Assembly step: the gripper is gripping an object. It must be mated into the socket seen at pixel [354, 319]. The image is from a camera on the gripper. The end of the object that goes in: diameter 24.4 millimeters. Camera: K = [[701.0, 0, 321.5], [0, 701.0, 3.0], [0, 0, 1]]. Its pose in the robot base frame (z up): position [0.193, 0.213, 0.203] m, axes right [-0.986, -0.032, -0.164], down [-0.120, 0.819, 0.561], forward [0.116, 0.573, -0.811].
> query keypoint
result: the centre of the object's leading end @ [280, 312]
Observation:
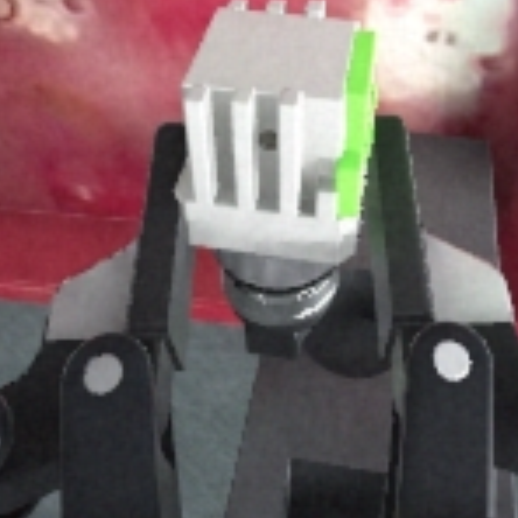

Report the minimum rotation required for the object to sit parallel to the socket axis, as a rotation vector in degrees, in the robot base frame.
[-2, 0, -1]

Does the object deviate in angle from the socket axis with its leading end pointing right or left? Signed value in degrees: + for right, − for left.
0

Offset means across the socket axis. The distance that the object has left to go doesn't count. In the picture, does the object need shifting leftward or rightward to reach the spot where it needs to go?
It needs shifting rightward.

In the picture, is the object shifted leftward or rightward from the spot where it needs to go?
It's shifted leftward.

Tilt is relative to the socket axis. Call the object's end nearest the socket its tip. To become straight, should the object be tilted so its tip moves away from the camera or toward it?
It should be tilted so its tip moves away from the camera.

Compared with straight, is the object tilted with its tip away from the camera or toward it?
It's tilted with its tip toward the camera.

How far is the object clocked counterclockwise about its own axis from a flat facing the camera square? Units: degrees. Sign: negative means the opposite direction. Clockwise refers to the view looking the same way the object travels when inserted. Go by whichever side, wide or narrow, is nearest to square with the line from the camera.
-11

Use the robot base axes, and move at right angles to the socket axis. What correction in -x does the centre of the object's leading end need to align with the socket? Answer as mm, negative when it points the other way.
+15.7

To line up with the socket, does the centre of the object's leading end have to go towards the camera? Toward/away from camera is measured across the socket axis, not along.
no

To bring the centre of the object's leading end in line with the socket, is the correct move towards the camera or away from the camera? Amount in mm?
away, 9.2 mm

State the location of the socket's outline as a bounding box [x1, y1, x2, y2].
[296, 267, 413, 378]

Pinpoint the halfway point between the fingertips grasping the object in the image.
[282, 139]

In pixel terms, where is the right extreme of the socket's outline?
[413, 323]

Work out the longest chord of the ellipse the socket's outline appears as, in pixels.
118 px

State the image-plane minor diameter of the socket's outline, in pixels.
109 px

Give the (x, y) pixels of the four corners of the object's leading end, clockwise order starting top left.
[265, 267], [313, 274], [298, 363], [244, 355]

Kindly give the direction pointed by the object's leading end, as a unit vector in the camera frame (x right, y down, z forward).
[-0.03, 0.84, 0.54]

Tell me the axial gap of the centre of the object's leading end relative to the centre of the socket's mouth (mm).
16.1 mm

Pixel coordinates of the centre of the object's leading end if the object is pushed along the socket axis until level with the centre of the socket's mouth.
[281, 352]

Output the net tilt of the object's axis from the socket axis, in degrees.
2°
